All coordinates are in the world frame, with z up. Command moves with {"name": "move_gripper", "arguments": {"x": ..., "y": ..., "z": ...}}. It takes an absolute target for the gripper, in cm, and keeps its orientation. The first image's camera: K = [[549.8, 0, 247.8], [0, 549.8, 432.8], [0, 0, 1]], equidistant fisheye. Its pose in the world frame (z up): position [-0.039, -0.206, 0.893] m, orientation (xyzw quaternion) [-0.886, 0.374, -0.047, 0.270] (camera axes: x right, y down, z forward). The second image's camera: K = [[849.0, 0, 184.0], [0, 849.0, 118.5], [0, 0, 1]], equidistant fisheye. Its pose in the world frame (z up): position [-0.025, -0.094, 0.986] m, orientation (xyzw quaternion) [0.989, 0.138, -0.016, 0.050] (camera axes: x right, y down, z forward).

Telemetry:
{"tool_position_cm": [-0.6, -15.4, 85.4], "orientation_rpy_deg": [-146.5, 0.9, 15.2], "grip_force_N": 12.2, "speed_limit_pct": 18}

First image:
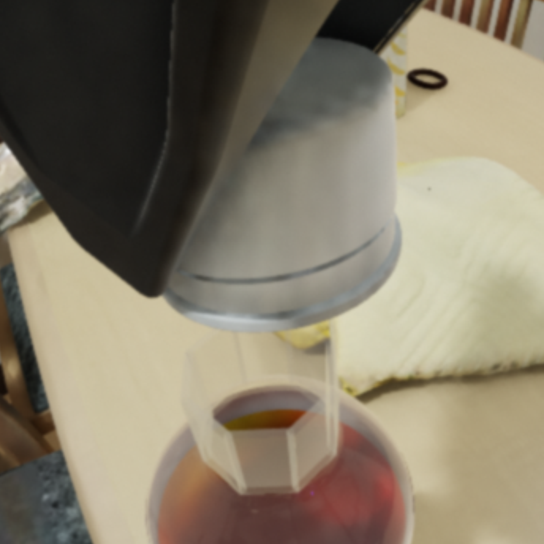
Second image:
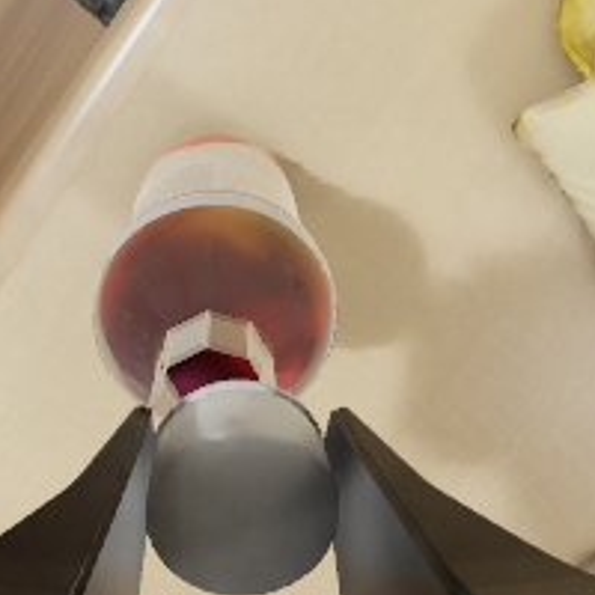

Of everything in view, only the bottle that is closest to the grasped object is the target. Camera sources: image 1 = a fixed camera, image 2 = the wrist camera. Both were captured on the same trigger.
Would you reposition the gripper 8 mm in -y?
{"name": "move_gripper", "arguments": {"x": -0.6, "y": -16.2, "z": 85.4}}
